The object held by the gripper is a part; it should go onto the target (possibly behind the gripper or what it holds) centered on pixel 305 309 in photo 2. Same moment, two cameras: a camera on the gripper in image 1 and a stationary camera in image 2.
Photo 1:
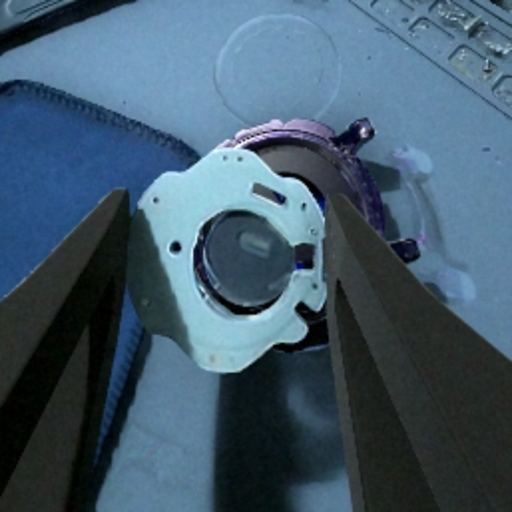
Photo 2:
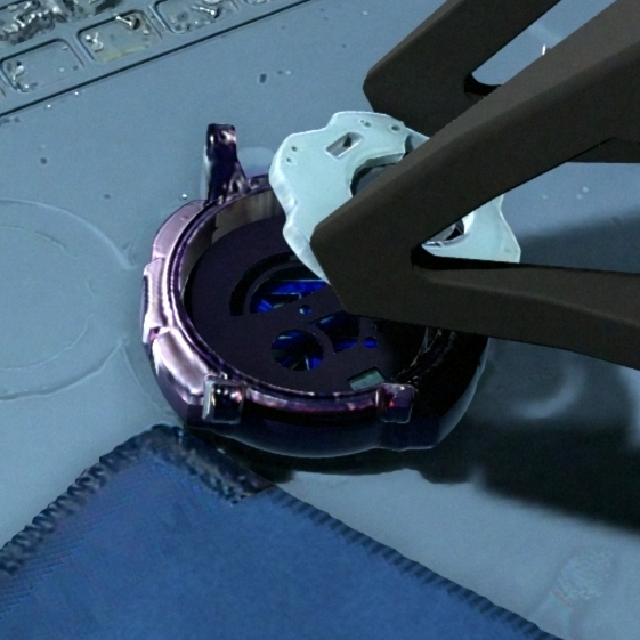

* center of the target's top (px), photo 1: [283, 218]
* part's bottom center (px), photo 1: [227, 252]
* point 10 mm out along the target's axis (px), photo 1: [278, 211]
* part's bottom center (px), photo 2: [391, 222]
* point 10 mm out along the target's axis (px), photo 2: [311, 267]
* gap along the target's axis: 33.2 mm
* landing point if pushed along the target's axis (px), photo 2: [367, 361]
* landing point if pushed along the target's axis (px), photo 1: [255, 268]

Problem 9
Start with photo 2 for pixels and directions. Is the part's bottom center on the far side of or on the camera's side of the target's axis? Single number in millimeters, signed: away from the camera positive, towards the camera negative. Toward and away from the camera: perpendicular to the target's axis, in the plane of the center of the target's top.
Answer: -8.4

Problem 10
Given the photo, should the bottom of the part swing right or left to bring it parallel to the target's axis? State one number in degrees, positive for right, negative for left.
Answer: 15

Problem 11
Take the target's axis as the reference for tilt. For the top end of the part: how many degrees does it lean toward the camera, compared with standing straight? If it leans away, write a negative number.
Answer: -8°

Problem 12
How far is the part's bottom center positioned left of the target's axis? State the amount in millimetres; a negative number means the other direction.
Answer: -10.7

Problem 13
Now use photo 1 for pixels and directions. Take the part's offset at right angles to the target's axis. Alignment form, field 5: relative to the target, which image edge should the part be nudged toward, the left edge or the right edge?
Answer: Right edge

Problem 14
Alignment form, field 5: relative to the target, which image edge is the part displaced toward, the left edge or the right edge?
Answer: Left edge

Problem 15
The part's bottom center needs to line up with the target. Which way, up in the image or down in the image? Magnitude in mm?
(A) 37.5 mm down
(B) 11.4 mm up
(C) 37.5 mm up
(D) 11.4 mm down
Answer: B
